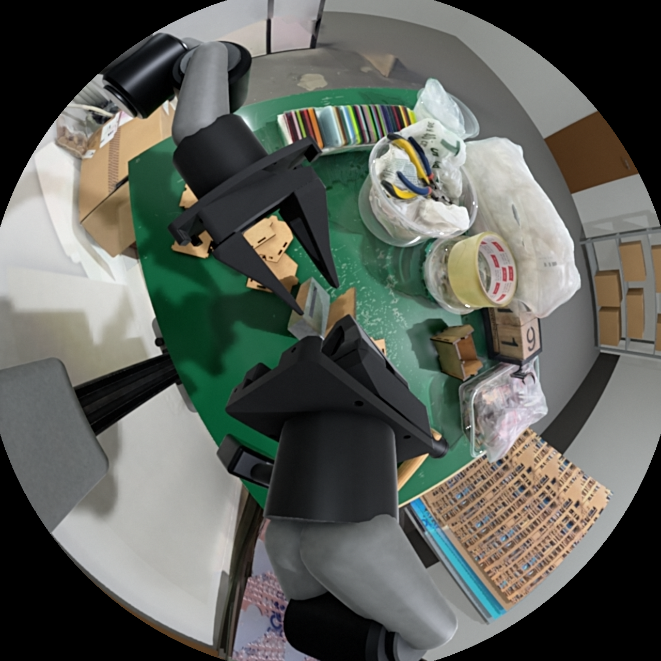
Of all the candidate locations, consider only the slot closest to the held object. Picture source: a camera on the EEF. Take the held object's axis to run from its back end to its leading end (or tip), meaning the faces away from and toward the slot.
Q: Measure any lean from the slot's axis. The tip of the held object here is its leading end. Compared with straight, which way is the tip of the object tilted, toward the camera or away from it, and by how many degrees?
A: Away from the camera, 6.5°
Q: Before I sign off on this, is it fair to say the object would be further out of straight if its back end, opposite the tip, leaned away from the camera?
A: No
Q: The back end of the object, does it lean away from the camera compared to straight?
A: No
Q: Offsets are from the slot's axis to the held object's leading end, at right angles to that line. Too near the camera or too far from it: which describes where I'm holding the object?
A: Too near the camera.
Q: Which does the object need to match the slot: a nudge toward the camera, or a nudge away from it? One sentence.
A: It needs a nudge away from the camera.
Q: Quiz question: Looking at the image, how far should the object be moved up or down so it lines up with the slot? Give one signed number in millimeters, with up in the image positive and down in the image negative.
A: +24.2 mm
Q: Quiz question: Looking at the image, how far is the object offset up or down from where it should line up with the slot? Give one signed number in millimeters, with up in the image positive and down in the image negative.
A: -24.2 mm
